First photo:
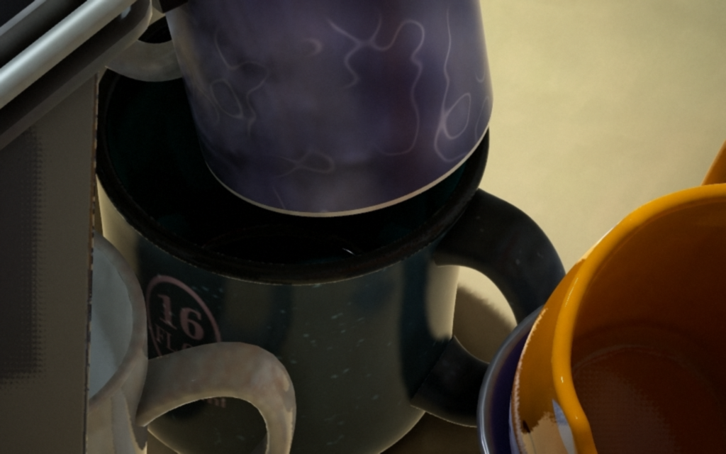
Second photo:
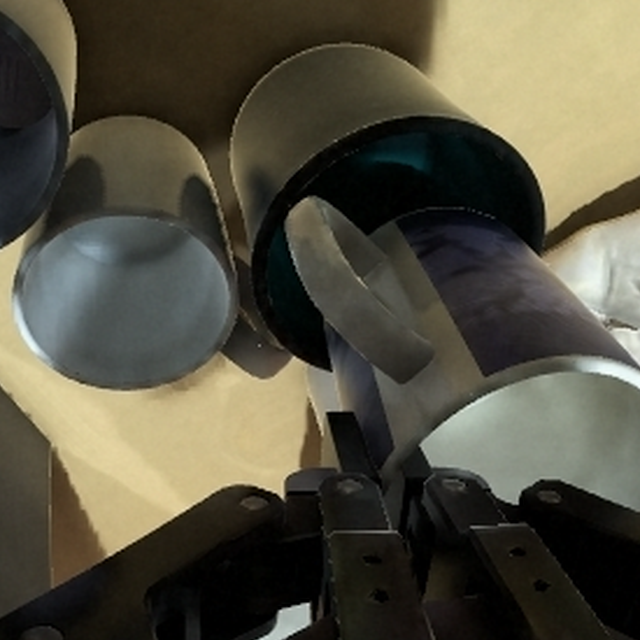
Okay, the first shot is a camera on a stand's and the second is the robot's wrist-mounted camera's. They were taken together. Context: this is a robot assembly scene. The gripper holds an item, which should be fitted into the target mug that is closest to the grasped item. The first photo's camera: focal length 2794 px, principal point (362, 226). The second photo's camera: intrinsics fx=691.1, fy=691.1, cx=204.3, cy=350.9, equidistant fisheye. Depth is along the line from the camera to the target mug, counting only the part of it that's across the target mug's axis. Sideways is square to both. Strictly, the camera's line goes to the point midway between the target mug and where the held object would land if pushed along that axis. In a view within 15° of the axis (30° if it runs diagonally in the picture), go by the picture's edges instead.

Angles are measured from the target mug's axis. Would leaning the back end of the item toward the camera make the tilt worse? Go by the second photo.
Yes
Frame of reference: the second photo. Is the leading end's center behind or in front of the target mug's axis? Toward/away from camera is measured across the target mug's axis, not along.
behind
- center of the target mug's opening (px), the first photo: (291, 123)
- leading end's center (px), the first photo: (346, 117)
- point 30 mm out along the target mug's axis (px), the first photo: (294, 40)
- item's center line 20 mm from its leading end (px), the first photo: (333, 56)
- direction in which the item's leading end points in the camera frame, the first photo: [0.15, 0.73, 0.66]
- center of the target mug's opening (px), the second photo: (408, 265)
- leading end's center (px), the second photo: (435, 314)
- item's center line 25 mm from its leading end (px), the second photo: (456, 352)
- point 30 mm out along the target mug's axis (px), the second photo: (439, 323)
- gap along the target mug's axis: 10.2 mm
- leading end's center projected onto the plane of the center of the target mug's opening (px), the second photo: (425, 295)
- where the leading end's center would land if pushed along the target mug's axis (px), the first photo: (344, 145)
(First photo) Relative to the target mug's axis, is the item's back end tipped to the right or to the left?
left
